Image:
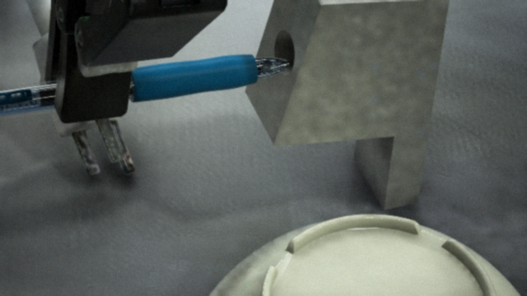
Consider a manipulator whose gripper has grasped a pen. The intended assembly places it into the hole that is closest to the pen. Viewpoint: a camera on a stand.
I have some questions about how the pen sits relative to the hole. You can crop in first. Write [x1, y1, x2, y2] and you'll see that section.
[190, 0, 350, 160]
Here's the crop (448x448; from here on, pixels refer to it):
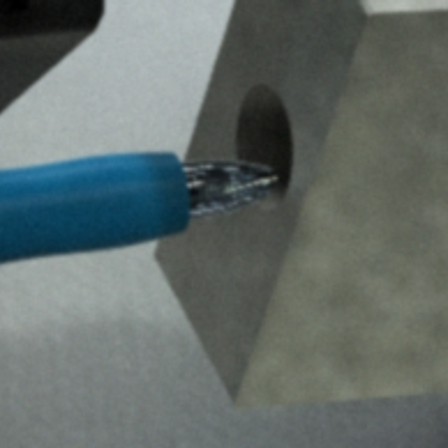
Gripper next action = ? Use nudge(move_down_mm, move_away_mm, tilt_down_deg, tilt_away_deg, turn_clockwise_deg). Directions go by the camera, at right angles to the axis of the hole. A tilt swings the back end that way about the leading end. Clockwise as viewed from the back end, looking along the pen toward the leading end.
nudge(-3.9, 4.7, -4, -5, 0)
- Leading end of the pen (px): (272, 179)
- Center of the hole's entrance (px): (264, 147)
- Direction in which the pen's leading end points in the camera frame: [0.93, -0.14, 0.35]
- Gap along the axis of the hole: 2 mm
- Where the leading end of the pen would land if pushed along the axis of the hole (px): (283, 178)
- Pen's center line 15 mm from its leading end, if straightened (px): (156, 186)
